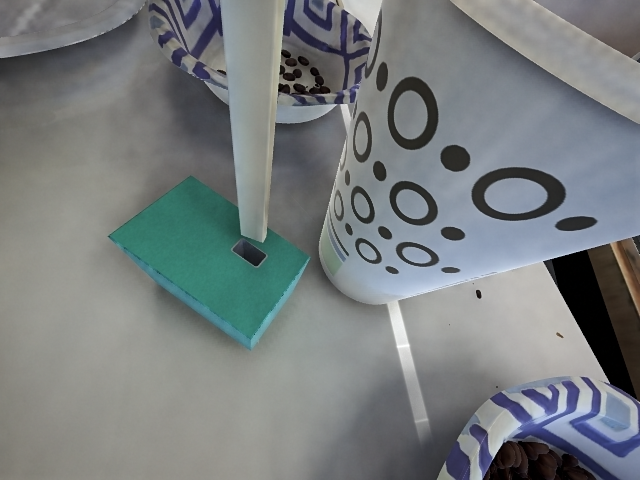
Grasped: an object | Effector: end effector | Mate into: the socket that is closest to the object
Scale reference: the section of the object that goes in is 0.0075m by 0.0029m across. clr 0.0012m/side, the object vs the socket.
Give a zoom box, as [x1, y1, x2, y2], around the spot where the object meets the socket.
[180, 180, 300, 300]
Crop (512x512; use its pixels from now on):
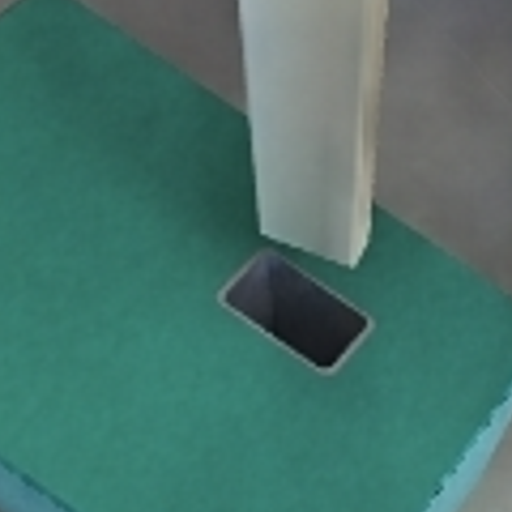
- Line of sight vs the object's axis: 30°
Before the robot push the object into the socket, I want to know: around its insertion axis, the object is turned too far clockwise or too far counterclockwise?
Too far counterclockwise
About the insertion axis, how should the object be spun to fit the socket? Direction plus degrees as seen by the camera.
CW 15°
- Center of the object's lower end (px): (314,235)
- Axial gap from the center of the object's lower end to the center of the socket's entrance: 7 mm
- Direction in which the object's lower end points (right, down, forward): [-0.23, 0.48, 0.85]
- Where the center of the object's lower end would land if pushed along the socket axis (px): (313,276)
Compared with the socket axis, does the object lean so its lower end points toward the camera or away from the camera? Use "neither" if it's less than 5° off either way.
neither
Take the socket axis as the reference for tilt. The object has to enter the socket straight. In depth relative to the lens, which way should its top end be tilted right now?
Toward the lens
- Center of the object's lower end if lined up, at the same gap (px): (296,270)
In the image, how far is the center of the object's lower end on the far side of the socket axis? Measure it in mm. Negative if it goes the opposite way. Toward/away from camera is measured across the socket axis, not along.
3
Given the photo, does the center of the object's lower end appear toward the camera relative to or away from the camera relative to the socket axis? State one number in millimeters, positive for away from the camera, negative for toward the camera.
3
